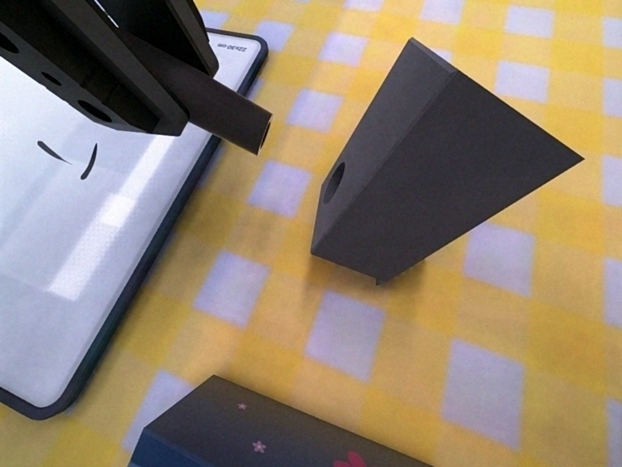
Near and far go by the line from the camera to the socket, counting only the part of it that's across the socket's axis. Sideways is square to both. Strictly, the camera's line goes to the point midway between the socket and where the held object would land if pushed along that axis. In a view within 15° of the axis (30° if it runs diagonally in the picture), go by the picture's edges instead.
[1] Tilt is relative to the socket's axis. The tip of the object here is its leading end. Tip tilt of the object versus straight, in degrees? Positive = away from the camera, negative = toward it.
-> +5°
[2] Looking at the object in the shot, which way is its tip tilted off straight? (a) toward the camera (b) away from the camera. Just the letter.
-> b
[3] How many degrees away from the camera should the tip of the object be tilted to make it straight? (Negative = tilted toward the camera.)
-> -5°
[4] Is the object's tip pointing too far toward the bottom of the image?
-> Yes
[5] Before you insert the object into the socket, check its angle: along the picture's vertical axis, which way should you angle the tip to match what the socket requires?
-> Up
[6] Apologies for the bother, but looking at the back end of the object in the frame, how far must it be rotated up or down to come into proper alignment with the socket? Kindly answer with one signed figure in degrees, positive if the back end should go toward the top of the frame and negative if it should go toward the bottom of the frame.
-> -2°
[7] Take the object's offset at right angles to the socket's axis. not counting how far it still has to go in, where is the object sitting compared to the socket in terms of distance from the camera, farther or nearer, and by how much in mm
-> farther, 5.3 mm
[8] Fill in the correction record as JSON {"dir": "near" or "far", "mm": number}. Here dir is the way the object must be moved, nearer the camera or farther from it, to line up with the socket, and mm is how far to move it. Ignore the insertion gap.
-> {"dir": "near", "mm": 5.3}
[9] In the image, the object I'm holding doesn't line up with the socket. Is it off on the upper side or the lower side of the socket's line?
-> upper
